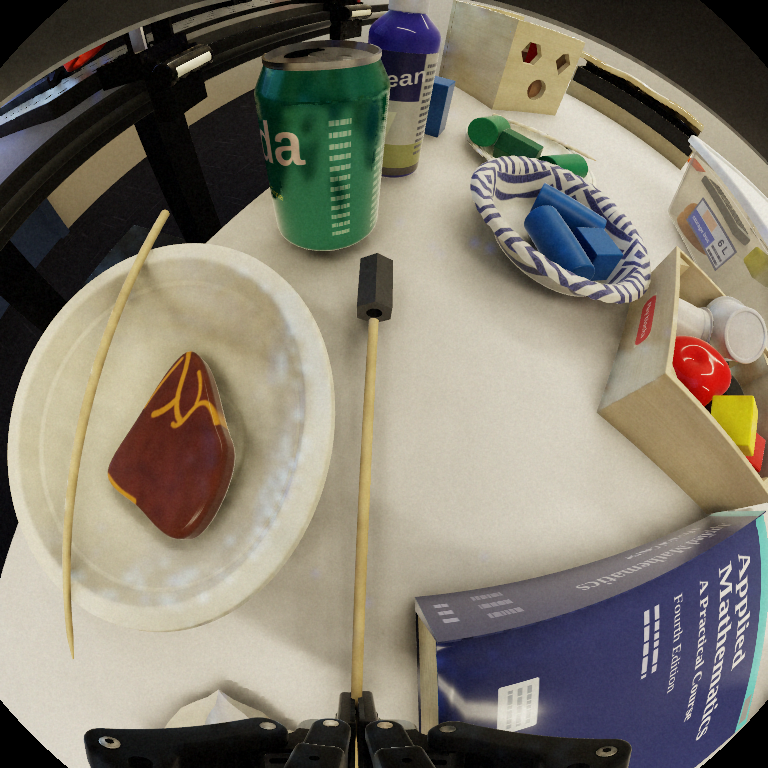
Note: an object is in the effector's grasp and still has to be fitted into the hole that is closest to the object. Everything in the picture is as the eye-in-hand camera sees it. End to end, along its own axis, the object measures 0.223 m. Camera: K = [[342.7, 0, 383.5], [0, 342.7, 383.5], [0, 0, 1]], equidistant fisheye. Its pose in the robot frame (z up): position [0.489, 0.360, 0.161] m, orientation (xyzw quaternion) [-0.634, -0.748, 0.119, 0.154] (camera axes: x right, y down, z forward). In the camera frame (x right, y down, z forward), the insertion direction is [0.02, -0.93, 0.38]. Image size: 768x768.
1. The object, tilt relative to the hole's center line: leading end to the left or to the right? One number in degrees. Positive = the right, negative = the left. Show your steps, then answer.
Leading end at (373, 320)
50 mm back along its center line: (367, 425)
If it were straight, that would be at (369, 425)
The difference has a component of 2.2 px to the left
At about 2.47 px/mm, that's 2.2 / 2.47 = 0.9 mm
Its rear end leans asin(0.9 / 50) = 1° that way, so its leading end points to the right
Answer: 1
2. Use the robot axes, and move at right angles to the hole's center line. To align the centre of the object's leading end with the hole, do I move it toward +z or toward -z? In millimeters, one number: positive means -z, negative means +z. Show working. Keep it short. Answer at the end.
Move to the right ≈ 0.1 mm, along [-0.13, 0.99, 0.03]
Move further from the camera ≈ 3.5 mm, along [0.00, 0.03, -1.00]
z: 0.1 × 0.03 + 3.5 × -1.0 = -3.5 mm
Answer: 3.5
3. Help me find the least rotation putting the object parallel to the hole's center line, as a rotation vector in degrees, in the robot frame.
[0, 0, 1]
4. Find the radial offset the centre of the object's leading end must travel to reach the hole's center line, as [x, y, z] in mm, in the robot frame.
[0.0, 0.2, -3.5]
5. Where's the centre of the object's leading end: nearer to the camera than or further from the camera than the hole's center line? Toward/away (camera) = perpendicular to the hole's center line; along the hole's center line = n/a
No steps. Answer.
nearer
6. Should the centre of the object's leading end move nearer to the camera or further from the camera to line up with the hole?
further
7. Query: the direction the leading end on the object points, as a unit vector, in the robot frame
[-0.99, -0.11, 0.00]
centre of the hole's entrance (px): (374, 313)
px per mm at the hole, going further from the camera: 1.2
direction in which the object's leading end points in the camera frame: [0.04, -0.93, 0.37]
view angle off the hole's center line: 56°
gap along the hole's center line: 6.2 mm
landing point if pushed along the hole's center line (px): (374, 309)
